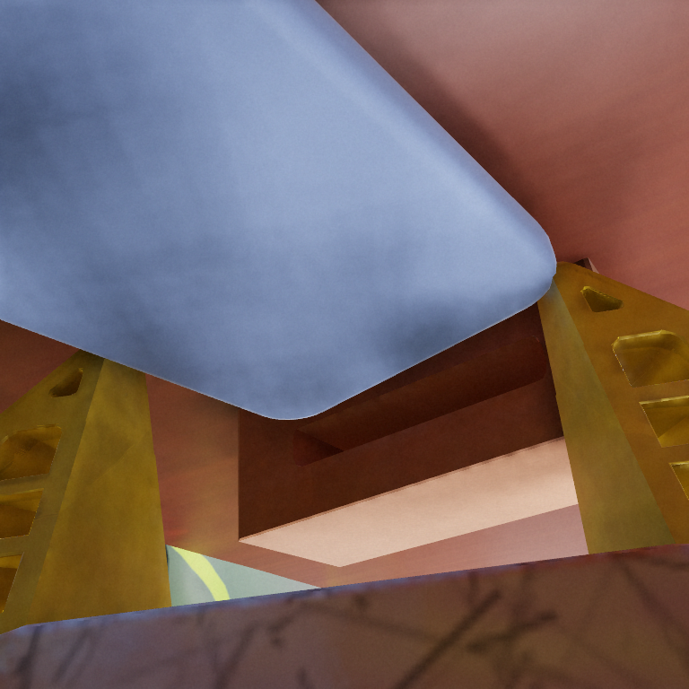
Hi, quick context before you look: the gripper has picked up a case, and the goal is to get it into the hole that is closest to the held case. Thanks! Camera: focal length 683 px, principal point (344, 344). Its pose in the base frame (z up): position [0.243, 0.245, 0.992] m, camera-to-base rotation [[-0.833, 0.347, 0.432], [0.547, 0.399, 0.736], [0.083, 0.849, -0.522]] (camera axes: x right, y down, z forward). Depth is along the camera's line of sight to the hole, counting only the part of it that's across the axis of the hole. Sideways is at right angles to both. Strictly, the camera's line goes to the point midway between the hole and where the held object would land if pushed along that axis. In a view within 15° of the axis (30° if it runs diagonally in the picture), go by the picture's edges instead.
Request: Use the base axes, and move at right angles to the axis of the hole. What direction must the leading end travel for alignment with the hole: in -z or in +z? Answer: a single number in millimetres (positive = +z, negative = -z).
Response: -2.8
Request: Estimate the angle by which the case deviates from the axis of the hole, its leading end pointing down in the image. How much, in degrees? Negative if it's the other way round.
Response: -4
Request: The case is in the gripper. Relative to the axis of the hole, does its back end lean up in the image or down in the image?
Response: Down
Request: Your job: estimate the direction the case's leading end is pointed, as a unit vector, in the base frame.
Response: [-0.13, 0.99, -0.01]
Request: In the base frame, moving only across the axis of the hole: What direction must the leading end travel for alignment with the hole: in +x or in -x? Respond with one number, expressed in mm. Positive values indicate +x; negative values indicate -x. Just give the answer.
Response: +18.8
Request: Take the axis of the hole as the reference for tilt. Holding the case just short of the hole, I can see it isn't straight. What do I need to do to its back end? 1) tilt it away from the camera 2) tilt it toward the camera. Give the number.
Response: 2
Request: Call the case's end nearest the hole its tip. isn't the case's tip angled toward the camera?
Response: yes
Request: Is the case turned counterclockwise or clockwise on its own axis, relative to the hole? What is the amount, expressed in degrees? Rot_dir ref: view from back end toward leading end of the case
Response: 2° counterclockwise
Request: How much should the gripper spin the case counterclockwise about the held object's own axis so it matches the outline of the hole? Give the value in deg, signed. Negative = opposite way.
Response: -2
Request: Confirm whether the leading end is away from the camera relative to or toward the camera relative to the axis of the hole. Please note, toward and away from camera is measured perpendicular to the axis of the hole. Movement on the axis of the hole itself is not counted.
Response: Toward
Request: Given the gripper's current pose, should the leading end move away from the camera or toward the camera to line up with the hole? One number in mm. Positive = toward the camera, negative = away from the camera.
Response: -14.4
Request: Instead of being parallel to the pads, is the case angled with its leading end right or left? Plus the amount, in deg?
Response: 32° right
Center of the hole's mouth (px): (406, 406)
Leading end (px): (414, 348)
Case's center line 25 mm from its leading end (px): (336, 303)
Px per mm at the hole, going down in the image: 3.9
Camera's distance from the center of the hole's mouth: 17.7 cm
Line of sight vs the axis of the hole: 37°
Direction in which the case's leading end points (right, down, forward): [0.65, 0.34, 0.68]
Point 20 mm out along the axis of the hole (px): (361, 379)
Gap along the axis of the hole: 28.0 mm
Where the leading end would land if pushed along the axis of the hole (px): (473, 392)
